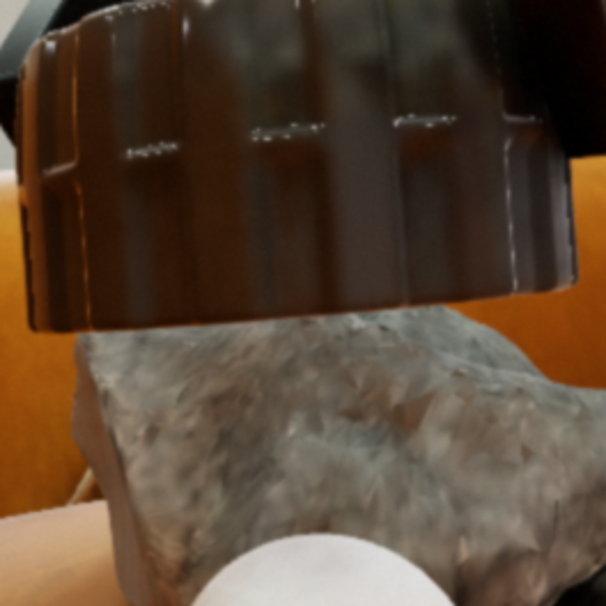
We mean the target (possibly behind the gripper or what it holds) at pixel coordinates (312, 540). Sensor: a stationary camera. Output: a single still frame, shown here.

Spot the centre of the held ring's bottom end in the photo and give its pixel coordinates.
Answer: (293, 312)

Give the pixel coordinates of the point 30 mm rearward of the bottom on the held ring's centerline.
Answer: (274, 48)

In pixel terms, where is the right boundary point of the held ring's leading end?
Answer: (572, 289)

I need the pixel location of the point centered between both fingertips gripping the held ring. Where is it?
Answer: (239, 151)

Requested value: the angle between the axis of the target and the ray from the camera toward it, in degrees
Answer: 77°

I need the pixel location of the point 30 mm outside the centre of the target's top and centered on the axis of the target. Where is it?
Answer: (296, 291)

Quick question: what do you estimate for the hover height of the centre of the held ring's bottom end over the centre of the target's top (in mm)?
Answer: 27.7 mm

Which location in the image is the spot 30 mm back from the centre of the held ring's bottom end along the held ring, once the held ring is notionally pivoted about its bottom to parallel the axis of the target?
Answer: (275, 48)

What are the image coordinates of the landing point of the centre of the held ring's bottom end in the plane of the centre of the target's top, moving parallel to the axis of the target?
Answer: (309, 545)

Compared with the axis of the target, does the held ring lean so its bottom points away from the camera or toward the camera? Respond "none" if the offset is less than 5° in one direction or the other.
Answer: none

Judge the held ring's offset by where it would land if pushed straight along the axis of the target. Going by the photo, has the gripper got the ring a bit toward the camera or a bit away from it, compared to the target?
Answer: A bit toward the camera, 2.6 mm.

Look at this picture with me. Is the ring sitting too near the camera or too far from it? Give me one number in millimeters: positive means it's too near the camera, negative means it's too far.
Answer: +2.6 mm
